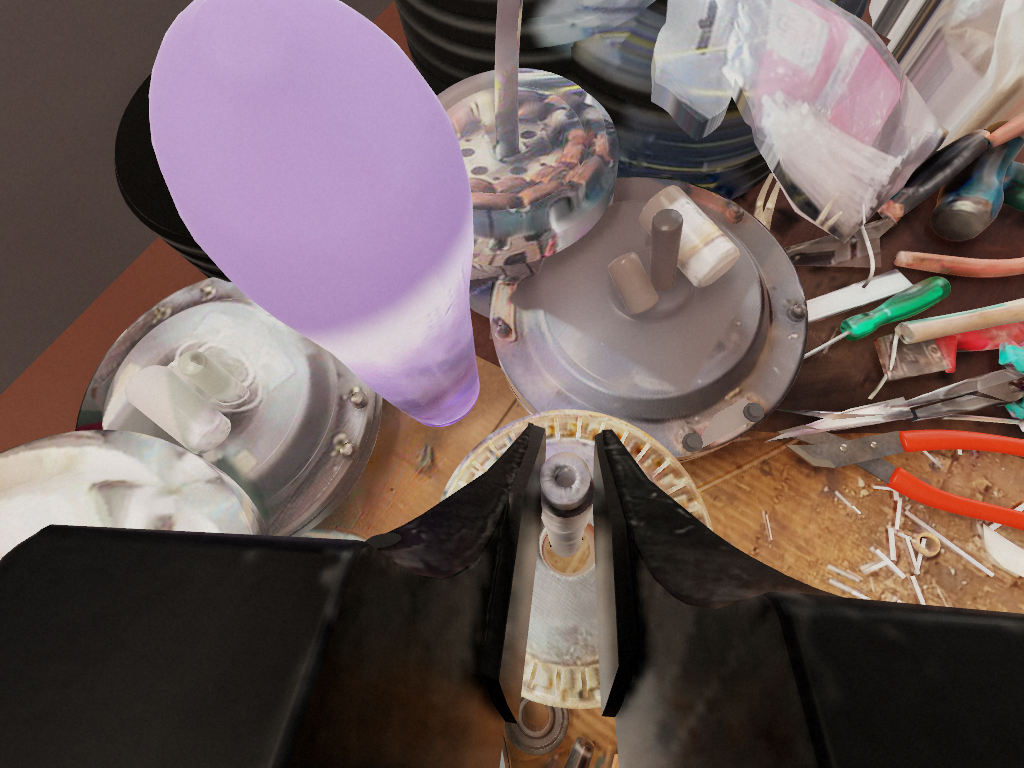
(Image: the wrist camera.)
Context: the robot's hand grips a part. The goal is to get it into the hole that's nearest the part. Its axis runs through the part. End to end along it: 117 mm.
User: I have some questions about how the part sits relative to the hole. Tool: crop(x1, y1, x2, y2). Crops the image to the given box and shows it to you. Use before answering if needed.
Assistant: crop(490, 470, 620, 600)
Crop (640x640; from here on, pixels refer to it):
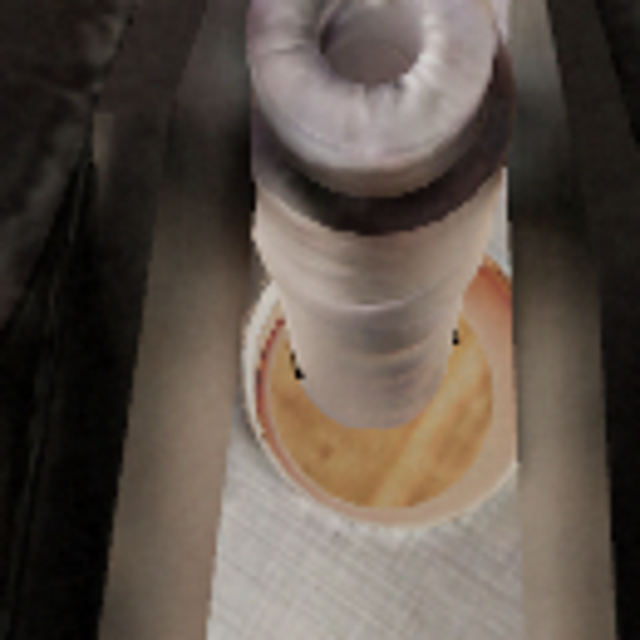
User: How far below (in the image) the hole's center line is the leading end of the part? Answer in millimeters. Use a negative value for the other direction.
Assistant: -1.7
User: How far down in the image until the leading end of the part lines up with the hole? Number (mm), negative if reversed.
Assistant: 1.7
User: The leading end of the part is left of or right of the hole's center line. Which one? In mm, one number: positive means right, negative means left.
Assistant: -1.9
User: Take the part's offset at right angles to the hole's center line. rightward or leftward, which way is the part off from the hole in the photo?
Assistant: leftward
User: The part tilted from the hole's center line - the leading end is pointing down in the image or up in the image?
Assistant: Down
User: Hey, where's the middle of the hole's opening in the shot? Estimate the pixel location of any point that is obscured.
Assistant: (391, 370)
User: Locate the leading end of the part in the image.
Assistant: (370, 349)
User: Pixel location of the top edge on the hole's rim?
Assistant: (386, 214)
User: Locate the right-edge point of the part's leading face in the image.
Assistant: (448, 349)
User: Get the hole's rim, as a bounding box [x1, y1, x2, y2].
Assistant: [241, 216, 544, 530]
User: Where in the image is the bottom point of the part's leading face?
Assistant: (373, 431)
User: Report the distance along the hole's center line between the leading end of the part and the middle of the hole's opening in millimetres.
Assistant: Unclear from nearly end-on: roughly 0 to 6 mm. A side view would help.
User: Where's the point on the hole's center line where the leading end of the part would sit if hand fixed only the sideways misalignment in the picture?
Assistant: (392, 369)
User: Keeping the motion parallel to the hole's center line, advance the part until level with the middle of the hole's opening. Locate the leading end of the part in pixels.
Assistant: (370, 350)
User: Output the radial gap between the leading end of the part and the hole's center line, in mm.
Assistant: 2.6 mm
